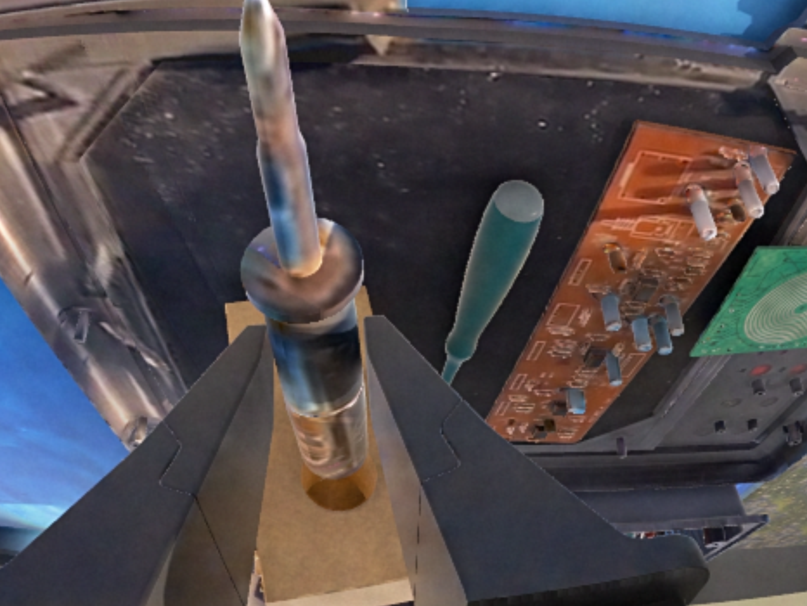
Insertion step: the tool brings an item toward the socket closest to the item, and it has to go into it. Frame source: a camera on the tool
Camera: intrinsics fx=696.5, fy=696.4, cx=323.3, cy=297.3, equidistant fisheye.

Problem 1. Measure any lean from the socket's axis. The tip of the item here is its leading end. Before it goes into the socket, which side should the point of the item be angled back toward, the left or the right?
It should be angled back toward the left.
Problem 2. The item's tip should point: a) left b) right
a
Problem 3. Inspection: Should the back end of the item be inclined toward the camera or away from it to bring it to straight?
The back end should be inclined 2° away from the camera.
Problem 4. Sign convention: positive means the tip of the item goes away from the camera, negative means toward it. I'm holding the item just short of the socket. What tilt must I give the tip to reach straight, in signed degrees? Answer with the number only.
-2
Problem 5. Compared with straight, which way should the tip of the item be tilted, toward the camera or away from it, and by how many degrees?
Toward the camera, 2°
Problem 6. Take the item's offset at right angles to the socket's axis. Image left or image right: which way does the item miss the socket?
Image left
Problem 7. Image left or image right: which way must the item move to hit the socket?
Image right
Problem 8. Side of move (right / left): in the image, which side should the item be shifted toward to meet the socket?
Right
